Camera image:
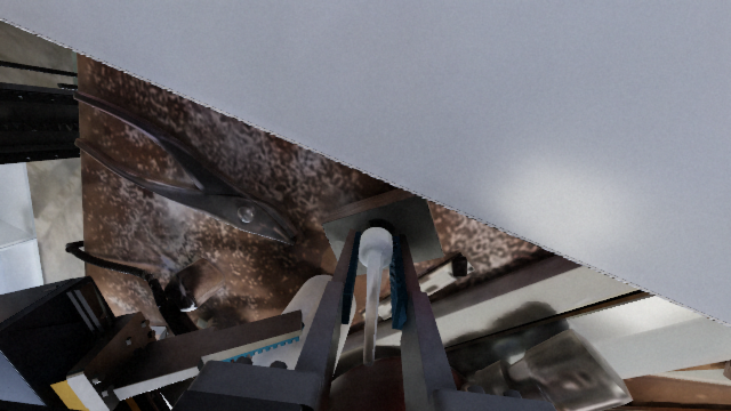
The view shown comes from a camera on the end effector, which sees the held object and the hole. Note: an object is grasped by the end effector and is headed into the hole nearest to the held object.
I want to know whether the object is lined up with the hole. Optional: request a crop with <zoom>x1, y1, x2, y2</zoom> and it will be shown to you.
<zoom>280, 180, 460, 360</zoom>
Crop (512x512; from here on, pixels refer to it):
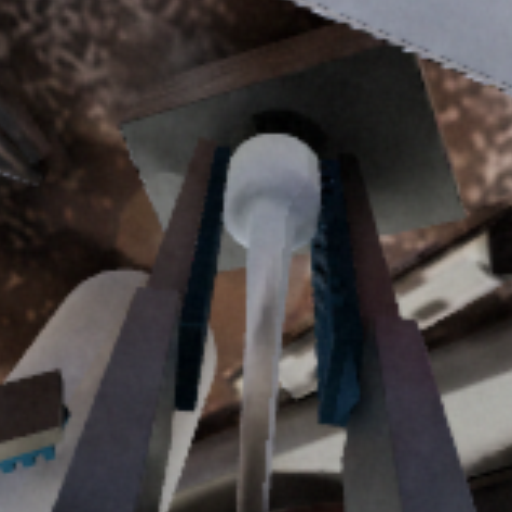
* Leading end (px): (274, 175)
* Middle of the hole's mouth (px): (281, 158)
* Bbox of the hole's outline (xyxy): [229, 109, 333, 205]
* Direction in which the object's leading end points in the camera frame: [0.08, -0.37, 0.93]
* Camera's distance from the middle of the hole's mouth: 14.3 cm
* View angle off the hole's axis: 27 deg
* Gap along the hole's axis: 6.8 mm
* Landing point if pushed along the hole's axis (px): (279, 160)
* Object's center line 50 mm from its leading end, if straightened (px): (222, 347)
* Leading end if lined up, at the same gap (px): (276, 173)

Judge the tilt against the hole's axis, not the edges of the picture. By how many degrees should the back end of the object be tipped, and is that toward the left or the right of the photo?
7°, toward the left.

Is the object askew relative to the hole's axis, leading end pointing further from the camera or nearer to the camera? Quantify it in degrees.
Nearer, 2 deg

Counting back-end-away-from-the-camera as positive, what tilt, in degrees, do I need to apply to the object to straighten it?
-2 degrees

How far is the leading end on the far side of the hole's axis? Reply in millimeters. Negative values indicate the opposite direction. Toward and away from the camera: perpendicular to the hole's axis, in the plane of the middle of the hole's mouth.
0.6
